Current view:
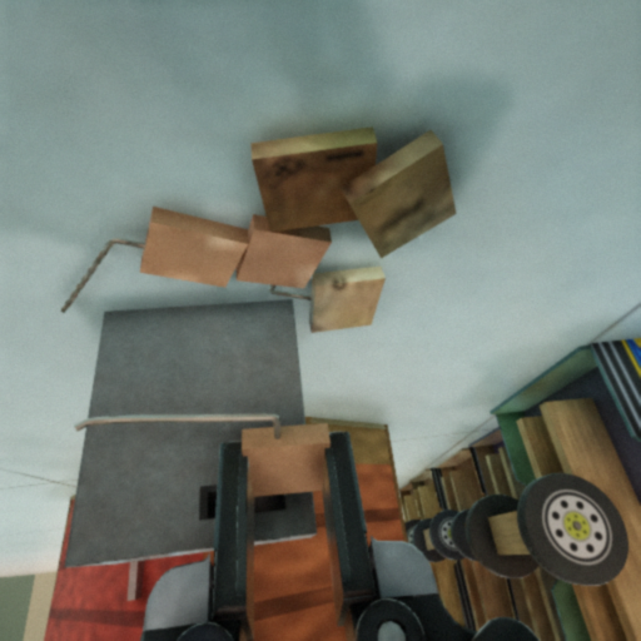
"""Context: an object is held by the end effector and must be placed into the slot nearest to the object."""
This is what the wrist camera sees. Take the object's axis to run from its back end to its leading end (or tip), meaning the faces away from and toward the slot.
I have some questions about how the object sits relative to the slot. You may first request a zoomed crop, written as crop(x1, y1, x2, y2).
crop(140, 260, 460, 580)
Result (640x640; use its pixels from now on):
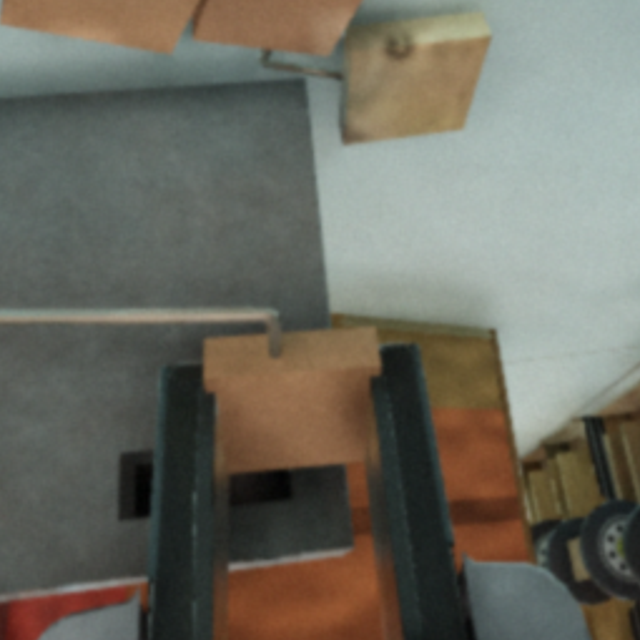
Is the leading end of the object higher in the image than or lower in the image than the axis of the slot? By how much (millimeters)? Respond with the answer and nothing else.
higher, 3.0 mm
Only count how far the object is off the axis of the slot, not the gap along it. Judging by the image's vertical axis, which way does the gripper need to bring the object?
Down
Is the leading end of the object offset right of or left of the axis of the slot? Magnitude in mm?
right, 12.9 mm
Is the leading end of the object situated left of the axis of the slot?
no
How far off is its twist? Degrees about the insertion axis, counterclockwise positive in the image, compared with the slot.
-1.6
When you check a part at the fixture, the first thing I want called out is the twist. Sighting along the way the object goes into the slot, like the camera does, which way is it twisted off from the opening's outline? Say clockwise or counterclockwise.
clockwise
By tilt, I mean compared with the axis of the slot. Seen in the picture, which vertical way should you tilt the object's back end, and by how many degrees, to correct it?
Down, 18.5°
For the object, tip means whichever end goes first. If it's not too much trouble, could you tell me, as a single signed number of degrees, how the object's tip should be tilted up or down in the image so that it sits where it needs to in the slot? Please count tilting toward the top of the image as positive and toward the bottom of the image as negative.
+18.5°
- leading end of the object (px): (295, 448)
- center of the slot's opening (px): (205, 476)
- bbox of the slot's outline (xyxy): [118, 433, 292, 520]
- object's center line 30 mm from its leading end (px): (291, 326)
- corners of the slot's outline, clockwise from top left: (119, 453), (287, 433), (292, 499), (118, 520)
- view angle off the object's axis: 26.2 degrees
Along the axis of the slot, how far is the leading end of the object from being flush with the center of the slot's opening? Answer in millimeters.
Hard to tell from nearly end-on: probably 2 to 16 mm. A look from the side would help.
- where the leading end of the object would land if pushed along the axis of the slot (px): (295, 454)
